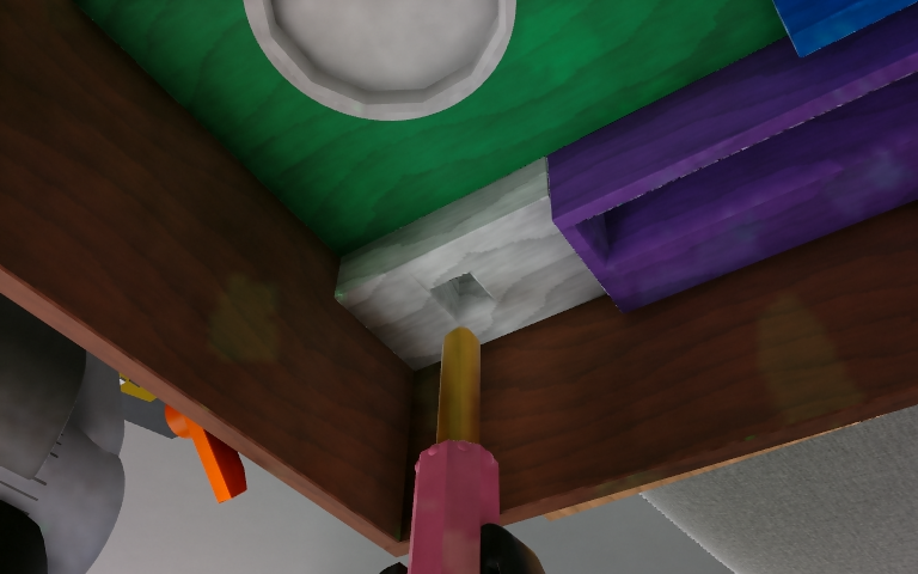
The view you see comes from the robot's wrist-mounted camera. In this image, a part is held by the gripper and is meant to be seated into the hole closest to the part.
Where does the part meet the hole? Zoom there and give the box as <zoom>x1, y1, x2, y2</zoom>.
<zoom>330, 190, 660, 520</zoom>
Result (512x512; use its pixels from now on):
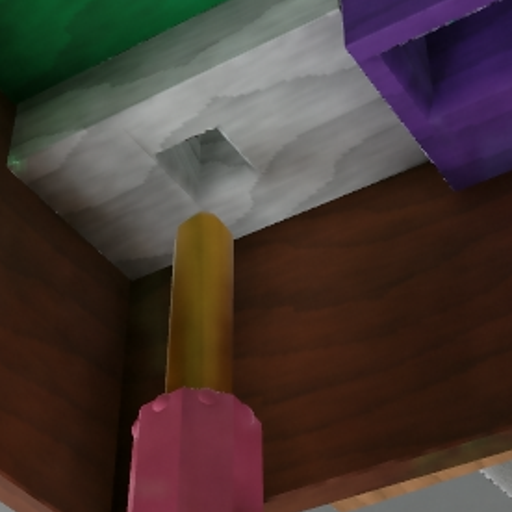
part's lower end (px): x=204, y=221
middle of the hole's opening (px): x=207, y=164
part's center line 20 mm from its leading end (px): x=199, y=354
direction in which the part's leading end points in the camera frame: [0.02, -0.60, 0.80]
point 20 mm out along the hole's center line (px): x=202, y=305
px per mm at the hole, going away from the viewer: 6.0
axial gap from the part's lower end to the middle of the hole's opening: 8.9 mm
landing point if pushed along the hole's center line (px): x=206, y=162

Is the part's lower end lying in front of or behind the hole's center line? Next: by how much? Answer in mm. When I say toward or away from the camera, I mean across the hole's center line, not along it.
0.3 mm in front

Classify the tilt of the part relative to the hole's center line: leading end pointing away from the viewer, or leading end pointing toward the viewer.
away

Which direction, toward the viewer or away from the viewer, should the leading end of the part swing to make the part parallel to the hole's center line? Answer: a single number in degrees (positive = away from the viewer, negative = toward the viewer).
-9
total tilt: 9 degrees
